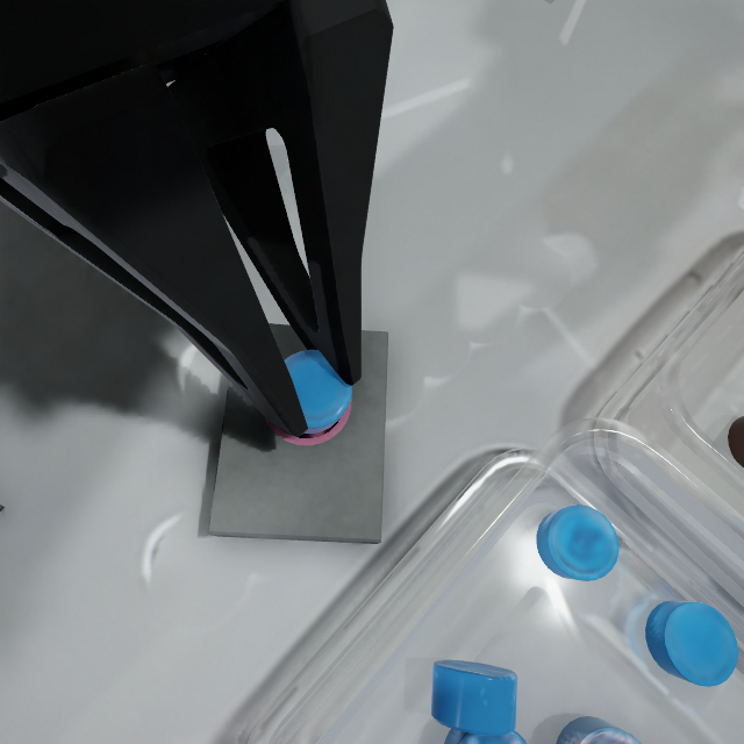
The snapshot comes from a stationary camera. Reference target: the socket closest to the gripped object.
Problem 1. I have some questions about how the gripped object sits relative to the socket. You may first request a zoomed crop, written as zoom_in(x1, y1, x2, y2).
zoom_in(250, 330, 380, 460)
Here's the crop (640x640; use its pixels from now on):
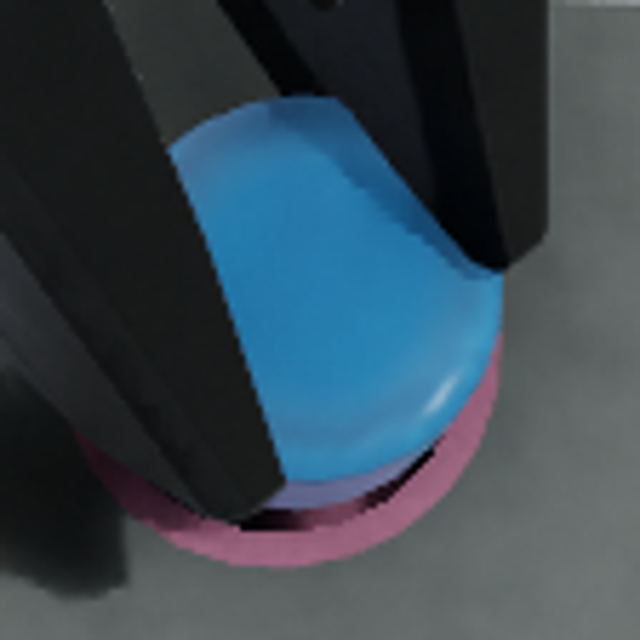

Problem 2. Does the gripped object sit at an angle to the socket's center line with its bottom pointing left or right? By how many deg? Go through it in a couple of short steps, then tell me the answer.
Bottom at (291, 333)
10 mm back along its center line: (305, 289)
If it were straight, that would be at (285, 276)
The difference has a component of 18.0 px right
At about 20.18 px/mm, that's 18.0 / 20.18 = 0.9 mm
Its tail end leans asin(0.9 / 10) = 5° that way, so its bottom points left
Answer: 5° left

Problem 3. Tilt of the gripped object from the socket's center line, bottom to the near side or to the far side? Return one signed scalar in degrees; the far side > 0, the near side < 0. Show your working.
Bottom at (291, 333)
10 mm back along its center line: (305, 289)
If it were straight, that would be at (285, 276)
The difference has a component of 15.4 px to the near side
At about 19.09 px/mm, that's 15.4 / 19.09 = 0.8 mm
Its tail end leans asin(0.8 / 10) = 5° that way, so its bottom points to the far side
Answer: 5

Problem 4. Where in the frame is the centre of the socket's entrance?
(281, 350)

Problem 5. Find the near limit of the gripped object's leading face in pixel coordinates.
(308, 511)

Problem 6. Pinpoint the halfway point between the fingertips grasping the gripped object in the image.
(333, 352)

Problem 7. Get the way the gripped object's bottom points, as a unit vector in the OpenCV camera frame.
[-0.18, 0.26, 0.95]

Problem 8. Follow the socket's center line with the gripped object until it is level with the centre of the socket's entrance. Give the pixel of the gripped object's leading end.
(292, 348)
